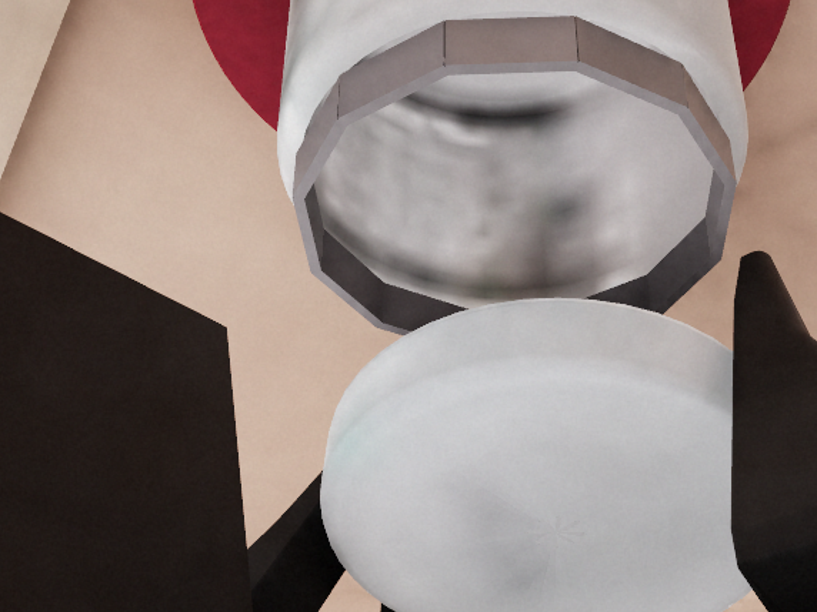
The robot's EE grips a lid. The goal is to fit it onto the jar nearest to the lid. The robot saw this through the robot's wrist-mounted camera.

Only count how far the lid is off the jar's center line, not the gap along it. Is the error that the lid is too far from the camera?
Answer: Yes
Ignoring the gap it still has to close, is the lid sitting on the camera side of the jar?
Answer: No
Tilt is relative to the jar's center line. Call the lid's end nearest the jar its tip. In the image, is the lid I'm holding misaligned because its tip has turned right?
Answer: Yes
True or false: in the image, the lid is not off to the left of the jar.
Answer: True
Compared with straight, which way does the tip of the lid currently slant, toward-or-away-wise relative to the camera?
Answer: Away from the camera
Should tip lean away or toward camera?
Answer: toward
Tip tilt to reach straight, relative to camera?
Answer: 10° toward the camera.
